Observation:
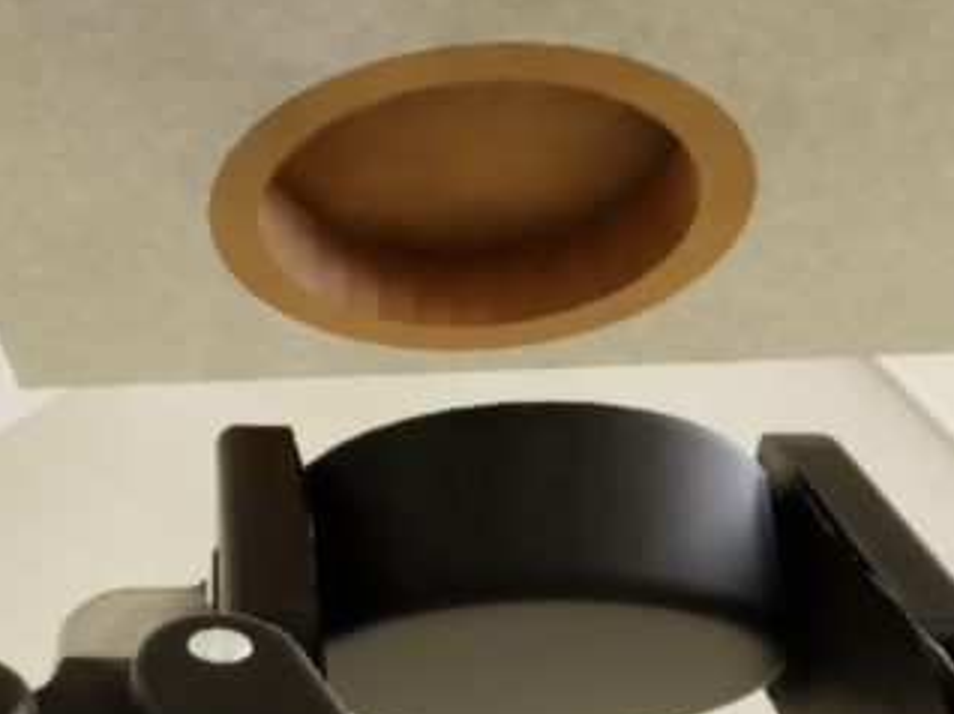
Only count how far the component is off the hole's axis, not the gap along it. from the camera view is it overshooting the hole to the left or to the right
to the right

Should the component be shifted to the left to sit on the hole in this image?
Yes

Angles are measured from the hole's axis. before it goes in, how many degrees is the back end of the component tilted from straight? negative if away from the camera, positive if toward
-4°
